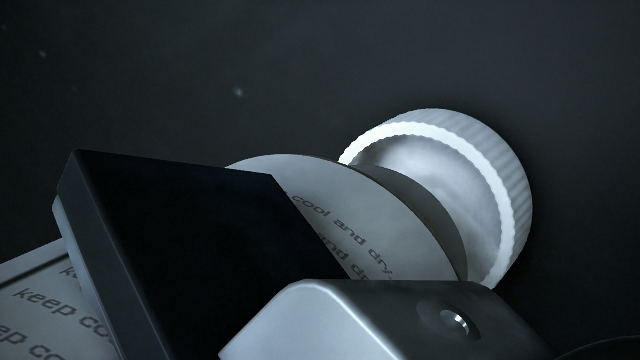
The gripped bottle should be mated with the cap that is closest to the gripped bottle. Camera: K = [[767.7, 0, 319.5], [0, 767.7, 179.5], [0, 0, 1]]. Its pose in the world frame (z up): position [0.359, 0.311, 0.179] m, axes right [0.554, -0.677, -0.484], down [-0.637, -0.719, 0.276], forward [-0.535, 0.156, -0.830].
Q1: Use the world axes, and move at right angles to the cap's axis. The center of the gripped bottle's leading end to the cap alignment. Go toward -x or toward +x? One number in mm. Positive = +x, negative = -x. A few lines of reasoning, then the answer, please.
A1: Move to the right ≈ 0.0 mm, along [0.63, -0.77, 0.00]
Move toward the bottom of the picture ≈ -0.7 mm, along [-0.77, -0.63, 0.00]
x: 0.0 × 0.63 + -0.7 × -0.77 = 0.5 mm
Final answer: 0.5

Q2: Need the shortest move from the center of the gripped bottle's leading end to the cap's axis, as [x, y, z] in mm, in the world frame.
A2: [0.5, 0.5, 0.0]

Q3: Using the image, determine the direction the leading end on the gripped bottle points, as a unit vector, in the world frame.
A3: [-0.08, 0.02, -1.00]

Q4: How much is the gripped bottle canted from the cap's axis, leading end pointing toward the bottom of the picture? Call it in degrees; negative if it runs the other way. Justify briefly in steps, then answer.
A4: Leading end at [369, 261]
10 mm back along its center line: [347, 281]
If it were straight, that would be at [343, 283]
The difference has a component of 2.5 px toward the top of the picture
At about 5.53 px/mm, that's 2.5 / 5.53 = 0.5 mm
Its back end leans asin(0.5 / 10) = 3° that way, so its leading end points toward the bottom of the picture
Final answer: 3

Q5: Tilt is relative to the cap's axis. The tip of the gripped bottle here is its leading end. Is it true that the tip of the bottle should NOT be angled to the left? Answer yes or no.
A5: yes

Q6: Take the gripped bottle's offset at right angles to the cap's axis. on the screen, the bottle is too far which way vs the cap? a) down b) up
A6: a

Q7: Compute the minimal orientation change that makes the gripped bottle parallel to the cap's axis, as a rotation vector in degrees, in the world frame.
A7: [-1, -4, 0]

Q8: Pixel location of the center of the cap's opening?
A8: [414, 220]

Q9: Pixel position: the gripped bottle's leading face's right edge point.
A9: [467, 280]

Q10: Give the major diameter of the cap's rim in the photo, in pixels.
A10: 179 px

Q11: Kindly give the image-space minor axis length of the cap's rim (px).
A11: 153 px

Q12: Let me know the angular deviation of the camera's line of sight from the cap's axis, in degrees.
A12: 30 deg

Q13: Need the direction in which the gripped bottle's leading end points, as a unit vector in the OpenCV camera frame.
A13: [0.42, -0.24, 0.87]

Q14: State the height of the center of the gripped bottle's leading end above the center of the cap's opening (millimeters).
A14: 20.4 mm

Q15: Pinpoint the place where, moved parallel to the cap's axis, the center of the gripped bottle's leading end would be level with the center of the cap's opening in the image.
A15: [414, 223]
